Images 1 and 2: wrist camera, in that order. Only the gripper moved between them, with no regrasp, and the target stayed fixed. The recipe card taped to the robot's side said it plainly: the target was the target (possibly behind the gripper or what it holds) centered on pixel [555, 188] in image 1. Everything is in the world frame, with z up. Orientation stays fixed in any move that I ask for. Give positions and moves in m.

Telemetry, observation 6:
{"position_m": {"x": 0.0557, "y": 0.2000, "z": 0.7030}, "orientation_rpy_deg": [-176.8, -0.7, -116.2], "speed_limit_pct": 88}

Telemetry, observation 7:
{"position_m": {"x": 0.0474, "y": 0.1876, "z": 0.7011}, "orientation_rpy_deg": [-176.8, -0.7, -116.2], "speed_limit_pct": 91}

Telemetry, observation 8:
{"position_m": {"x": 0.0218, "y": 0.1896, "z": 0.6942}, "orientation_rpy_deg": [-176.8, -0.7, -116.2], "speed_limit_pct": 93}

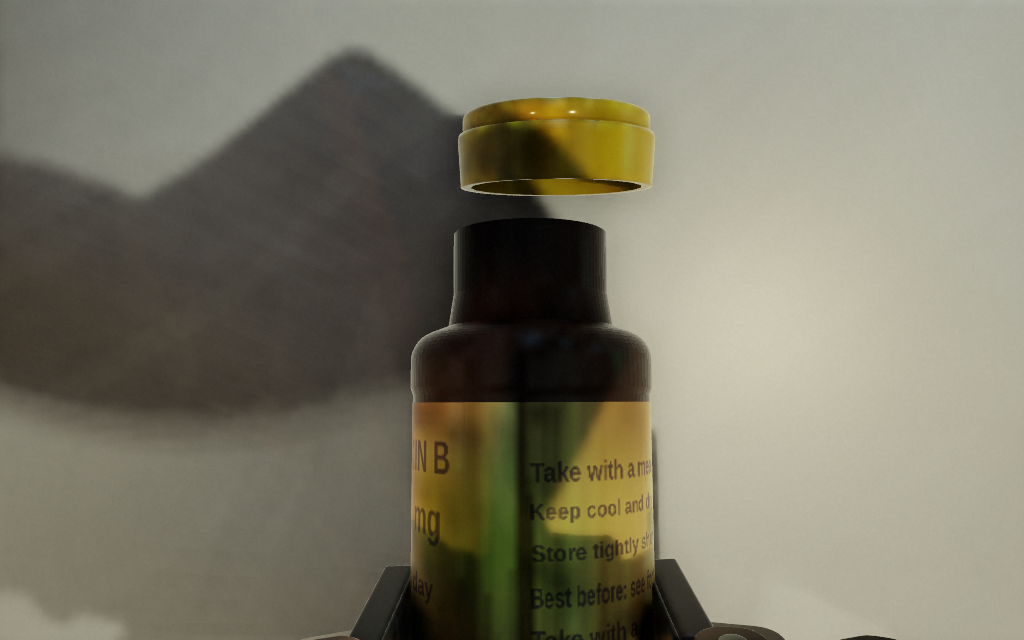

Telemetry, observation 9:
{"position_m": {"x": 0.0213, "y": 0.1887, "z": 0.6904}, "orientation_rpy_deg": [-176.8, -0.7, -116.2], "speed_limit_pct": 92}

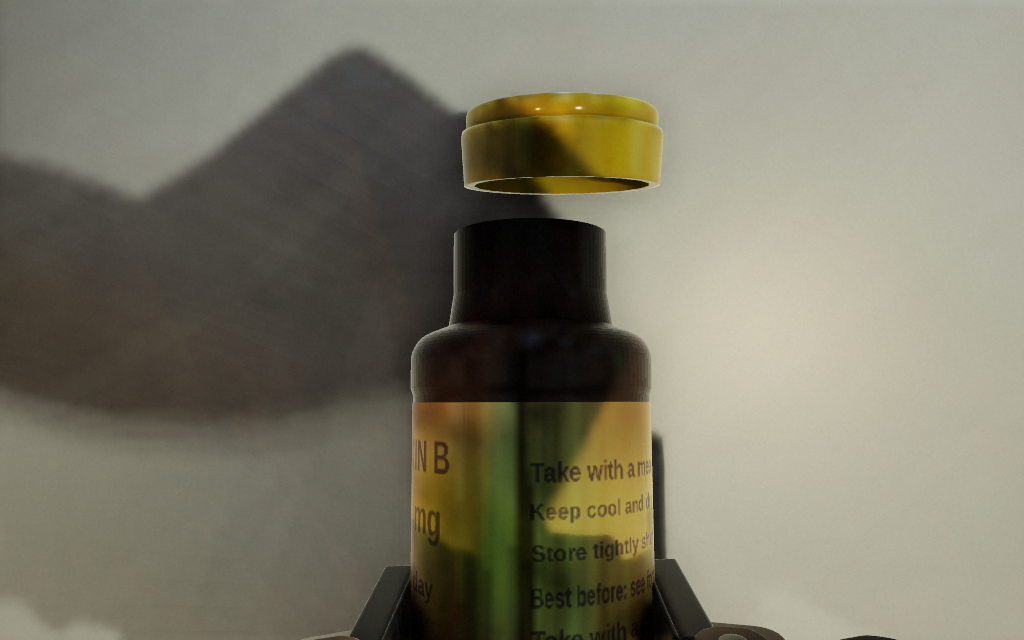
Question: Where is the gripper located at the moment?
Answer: {"x": 0.0213, "y": 0.1887, "z": 0.6904}

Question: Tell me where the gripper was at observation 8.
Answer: {"x": 0.0218, "y": 0.1896, "z": 0.6942}

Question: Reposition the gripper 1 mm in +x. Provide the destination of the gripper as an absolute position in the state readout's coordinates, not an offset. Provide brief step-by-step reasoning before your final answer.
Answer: Now at {"x": 0.0213, "y": 0.1887, "z": 0.6904}
Move by {"x": 0.0010, "y": 0.0000, "z": 0.0000}
x: 0.0213 + 0.0010 = 0.0223
y: 0.1887 + 0.0000 = 0.1887
z: 0.6904 + 0.0000 = 0.6904
Answer: {"x": 0.0223, "y": 0.1887, "z": 0.6904}
